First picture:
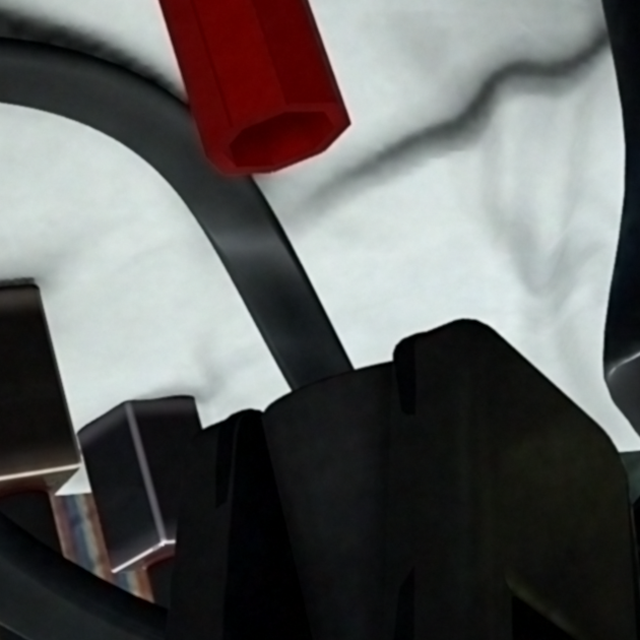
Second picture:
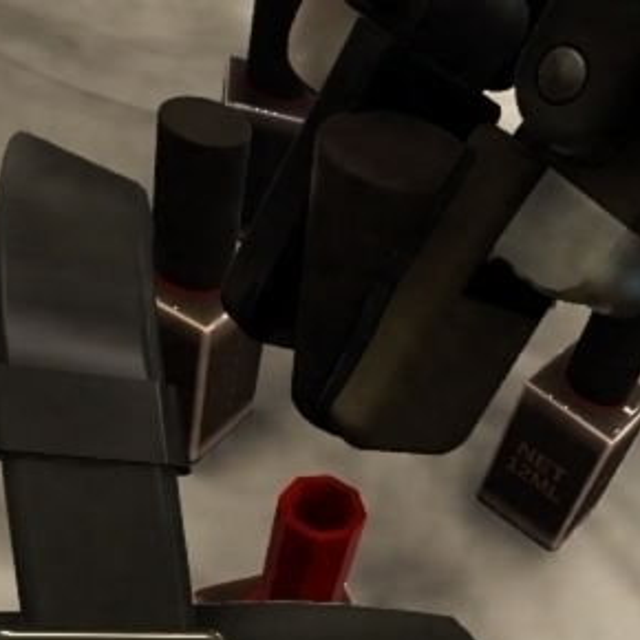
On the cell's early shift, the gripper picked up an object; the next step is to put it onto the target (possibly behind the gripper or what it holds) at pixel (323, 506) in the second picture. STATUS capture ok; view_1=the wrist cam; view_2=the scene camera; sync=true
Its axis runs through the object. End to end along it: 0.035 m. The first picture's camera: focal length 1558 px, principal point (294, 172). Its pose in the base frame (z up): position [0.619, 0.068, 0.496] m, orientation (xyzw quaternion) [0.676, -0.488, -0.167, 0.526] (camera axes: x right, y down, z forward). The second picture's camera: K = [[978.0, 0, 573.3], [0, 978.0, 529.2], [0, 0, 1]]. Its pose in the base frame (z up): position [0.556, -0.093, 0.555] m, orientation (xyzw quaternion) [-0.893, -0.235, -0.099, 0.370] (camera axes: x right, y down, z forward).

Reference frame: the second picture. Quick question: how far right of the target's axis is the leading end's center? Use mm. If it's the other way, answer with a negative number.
0.7

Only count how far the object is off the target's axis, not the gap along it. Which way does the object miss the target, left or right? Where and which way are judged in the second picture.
right

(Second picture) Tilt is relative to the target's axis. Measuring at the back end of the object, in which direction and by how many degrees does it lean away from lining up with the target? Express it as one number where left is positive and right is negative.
+4.4°

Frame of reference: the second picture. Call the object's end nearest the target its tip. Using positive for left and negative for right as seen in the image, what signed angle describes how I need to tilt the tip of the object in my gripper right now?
4.4°

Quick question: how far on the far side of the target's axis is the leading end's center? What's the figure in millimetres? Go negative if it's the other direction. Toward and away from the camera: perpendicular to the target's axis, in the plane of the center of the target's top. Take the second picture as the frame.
-0.2

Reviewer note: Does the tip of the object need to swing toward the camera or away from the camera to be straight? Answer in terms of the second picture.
The tip needs to swing 2.6° away from the camera.

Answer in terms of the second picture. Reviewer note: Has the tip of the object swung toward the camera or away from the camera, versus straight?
The tip has swung 2.6° toward the camera.
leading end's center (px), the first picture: (366, 388)
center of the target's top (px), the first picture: (279, 140)
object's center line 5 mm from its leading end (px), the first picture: (382, 451)
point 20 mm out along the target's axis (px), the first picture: (351, 360)
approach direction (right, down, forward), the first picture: [-0.29, -0.87, 0.39]
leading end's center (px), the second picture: (357, 398)
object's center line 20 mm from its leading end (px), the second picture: (379, 267)
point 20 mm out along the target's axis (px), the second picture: (348, 410)
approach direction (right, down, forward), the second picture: [-0.35, 0.62, 0.71]
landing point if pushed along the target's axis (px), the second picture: (327, 508)
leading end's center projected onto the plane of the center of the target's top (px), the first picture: (282, 135)
